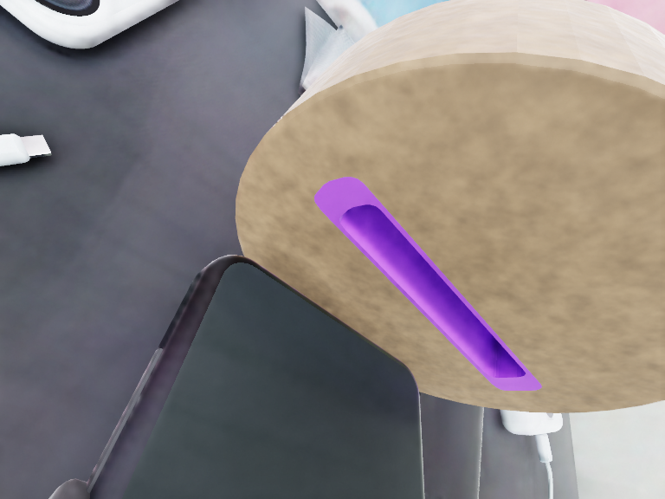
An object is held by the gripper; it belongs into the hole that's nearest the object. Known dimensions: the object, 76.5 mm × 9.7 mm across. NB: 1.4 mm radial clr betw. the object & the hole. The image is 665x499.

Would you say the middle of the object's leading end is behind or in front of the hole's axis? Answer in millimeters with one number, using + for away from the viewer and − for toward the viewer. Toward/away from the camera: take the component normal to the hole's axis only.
4

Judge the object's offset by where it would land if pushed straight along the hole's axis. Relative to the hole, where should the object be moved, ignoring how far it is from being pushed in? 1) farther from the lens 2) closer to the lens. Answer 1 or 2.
2

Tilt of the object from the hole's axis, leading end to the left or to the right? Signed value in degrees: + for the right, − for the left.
-13

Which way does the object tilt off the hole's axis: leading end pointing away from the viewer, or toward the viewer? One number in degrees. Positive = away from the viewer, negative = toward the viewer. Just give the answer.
3

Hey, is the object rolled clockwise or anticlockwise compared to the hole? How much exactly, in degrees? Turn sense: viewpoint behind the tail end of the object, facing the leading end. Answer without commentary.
0 degrees

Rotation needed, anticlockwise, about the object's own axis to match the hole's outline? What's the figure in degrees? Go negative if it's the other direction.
0
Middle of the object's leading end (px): (329, 320)
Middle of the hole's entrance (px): (441, 305)
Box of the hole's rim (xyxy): [344, 204, 522, 377]
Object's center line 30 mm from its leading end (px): (311, 436)
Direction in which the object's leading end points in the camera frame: [0.12, -0.71, 0.69]
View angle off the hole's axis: 55 degrees
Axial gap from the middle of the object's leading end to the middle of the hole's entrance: 14 mm
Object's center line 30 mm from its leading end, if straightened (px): (282, 430)
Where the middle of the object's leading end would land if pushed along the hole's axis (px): (345, 282)
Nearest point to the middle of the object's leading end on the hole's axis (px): (433, 349)
